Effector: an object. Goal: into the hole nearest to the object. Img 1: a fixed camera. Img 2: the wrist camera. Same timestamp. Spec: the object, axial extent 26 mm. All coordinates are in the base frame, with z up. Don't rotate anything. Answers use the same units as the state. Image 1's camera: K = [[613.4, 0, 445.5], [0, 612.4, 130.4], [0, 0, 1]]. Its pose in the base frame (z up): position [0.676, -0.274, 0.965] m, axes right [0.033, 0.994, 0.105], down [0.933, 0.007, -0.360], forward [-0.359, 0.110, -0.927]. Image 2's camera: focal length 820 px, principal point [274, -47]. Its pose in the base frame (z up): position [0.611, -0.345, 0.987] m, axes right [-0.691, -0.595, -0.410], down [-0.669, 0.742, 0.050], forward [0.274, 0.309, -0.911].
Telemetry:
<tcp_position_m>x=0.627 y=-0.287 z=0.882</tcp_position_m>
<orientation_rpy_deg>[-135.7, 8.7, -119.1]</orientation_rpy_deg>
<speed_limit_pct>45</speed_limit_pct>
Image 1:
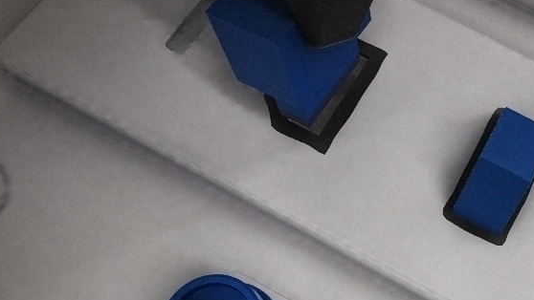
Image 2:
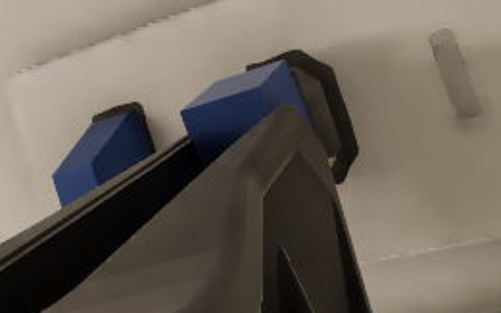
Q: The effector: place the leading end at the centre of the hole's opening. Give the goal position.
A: x=0.625 y=-0.287 z=0.878
